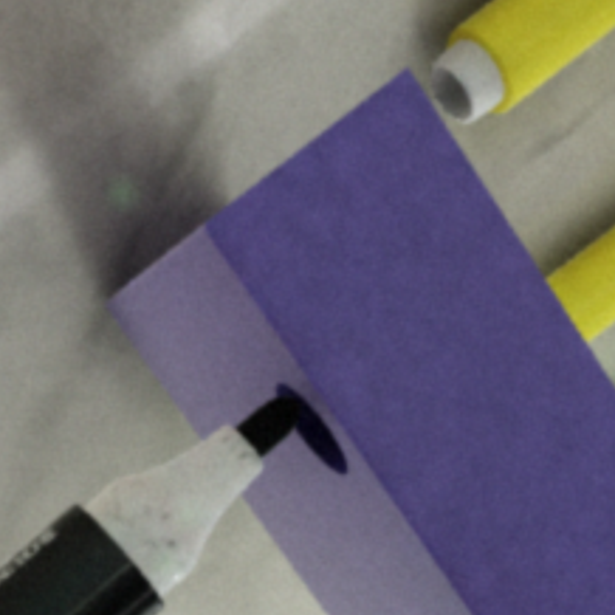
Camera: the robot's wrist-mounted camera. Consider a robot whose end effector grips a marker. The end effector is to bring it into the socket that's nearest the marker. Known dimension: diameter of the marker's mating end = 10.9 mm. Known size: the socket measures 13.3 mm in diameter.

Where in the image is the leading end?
(297, 401)
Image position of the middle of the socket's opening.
(311, 429)
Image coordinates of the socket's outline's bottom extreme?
(345, 474)
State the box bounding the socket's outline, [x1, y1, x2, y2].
[275, 382, 348, 474]
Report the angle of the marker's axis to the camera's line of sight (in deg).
75
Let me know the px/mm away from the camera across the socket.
2.1
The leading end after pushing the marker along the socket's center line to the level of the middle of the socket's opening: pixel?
(304, 395)
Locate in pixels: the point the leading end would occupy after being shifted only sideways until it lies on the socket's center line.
(304, 434)
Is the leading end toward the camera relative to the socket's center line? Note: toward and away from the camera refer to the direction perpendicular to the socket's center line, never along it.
Yes
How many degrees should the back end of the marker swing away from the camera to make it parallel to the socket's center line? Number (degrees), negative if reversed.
1
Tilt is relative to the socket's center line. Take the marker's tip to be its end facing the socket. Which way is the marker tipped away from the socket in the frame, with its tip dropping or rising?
rising
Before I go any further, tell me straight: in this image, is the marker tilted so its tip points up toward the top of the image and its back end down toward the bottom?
Yes
